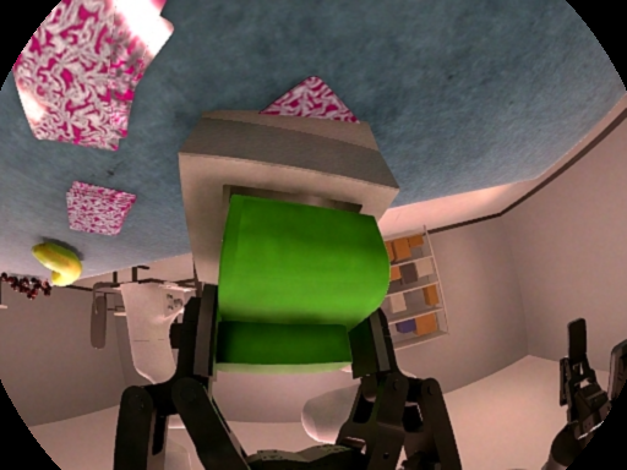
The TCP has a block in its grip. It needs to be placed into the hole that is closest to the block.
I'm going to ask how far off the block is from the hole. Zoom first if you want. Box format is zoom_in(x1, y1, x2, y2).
zoom_in(180, 80, 500, 400)
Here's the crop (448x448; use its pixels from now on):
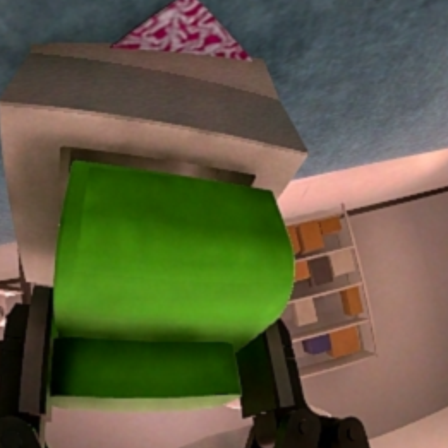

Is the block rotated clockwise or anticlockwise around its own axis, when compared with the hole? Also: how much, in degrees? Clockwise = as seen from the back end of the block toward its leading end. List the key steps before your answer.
Across its leading end, its midline runs from (68, 230) to (235, 247)
Matched to the hole, that would run from (68, 231) to (235, 247)
So it's rolled about 1° clockwise
Answer: clockwise, 1°

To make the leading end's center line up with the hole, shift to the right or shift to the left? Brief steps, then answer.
Leading end at (155, 240), hole at (143, 224)
Gap along the axis ≈ 10.1 mm
Pushed straight in, it lands at (154, 217)
Its miss has a component of 11.3 px to the right
Scale that way ≈ 2.68 px/mm
Offset = 11.3 / 2.68 = 4.2 mm
Answer: left

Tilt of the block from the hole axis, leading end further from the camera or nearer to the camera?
further

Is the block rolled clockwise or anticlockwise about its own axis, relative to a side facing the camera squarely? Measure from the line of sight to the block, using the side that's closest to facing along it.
clockwise

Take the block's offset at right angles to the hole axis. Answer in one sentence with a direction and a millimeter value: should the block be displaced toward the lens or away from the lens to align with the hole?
It should be displaced 4.0 mm away from the lens.

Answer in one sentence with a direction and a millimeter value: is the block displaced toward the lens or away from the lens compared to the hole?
It is displaced 4.0 mm toward the lens.

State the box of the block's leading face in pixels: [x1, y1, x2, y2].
[67, 158, 273, 288]

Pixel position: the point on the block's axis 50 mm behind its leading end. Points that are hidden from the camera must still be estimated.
(166, 383)

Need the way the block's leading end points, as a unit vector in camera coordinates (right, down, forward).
[-0.10, -0.75, 0.65]

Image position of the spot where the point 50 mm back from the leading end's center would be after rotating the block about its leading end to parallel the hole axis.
(164, 384)
